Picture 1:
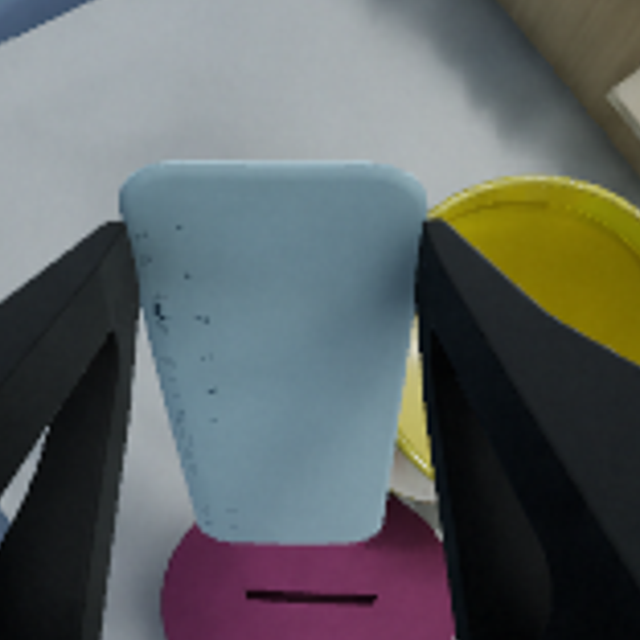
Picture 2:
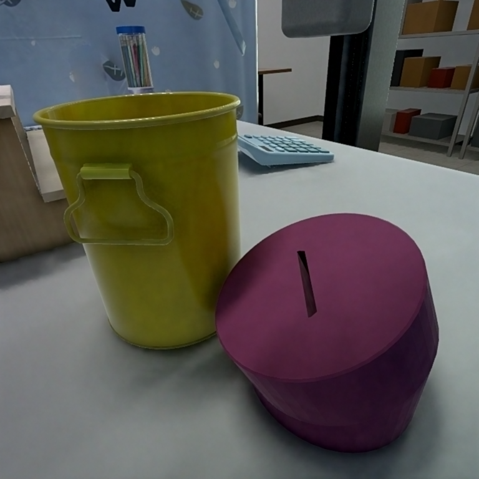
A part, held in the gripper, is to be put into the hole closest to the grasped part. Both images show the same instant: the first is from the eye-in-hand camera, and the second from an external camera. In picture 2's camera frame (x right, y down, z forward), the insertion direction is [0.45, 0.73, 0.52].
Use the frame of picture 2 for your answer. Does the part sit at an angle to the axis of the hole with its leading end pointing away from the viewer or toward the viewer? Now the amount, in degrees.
1° toward
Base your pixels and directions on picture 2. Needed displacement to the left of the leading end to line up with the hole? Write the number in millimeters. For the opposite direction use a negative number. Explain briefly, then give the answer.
Leading end at [244, 50], hole at [306, 279]
Gap along the axis ≈ 87.8 mm
Pushed straight in, it lands at [338, 271]
Its miss has a component of 32.8 px to the right
Scale that way ≈ 2.43 px/mm
Offset = 32.8 / 2.43 = 13.5 mm
=> +13.5
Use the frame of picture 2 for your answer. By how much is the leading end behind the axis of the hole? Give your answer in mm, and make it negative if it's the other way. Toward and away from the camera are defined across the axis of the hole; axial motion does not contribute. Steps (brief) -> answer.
Picture 2: leading end at [244, 50], hole at [306, 279]
Picture 1: leading end at [290, 542], hole at [310, 598]
Let g be the gap along the axis, d the offset away from picture 2's camera, and s the offset to the right in picture 2
s ≈ 13.5 mm
In picture 2 it looks 61.3 mm out along the axis: 0.73 g + 0.68 d - 0.04 s = 61.3
In picture 1 it looks -3.1 mm across the axis (right is positive): 1.0 d = -3.1
Solving: g = 87.6 mm, d = -3.1 mm
=> -3.1
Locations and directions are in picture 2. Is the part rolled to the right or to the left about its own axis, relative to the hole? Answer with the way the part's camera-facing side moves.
right
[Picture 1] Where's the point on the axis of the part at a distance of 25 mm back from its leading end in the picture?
[287, 499]
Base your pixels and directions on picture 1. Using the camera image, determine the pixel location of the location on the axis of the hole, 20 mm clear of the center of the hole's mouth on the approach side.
[308, 579]
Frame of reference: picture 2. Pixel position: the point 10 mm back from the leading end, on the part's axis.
[227, 10]
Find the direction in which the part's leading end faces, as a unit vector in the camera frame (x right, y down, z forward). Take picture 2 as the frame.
[0.45, 0.74, 0.50]
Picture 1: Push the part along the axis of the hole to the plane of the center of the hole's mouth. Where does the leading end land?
[302, 638]
